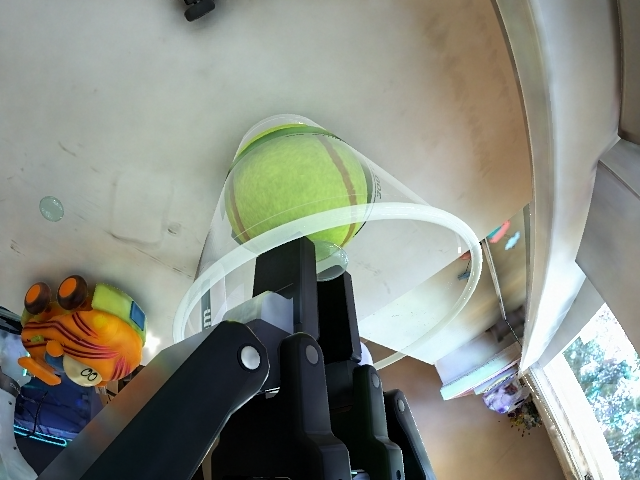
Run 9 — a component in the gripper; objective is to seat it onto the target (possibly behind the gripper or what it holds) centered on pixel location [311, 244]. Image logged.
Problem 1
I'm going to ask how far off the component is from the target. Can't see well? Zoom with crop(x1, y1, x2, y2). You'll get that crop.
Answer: crop(260, 200, 360, 300)
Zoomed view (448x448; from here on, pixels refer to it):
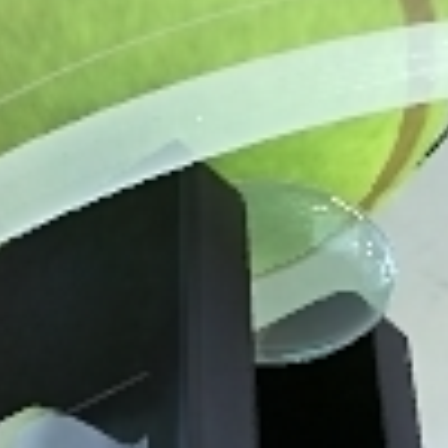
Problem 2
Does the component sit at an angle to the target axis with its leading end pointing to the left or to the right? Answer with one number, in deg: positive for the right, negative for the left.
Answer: +17
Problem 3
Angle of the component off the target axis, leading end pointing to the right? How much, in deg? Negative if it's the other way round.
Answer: +17
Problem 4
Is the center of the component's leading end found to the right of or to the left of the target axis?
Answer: Right
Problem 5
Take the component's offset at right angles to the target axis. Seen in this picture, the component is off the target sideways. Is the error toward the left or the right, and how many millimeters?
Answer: Toward the right, 1.6 mm
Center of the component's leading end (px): (267, 246)
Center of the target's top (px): (231, 197)
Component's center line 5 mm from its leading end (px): (265, 296)
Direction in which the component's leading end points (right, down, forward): [0.03, -0.76, 0.65]
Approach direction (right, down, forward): [-0.25, -0.69, 0.69]
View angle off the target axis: 47°
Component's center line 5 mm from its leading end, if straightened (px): (283, 292)
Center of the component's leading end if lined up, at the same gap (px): (248, 250)
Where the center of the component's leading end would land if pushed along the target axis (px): (249, 193)
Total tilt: 17°
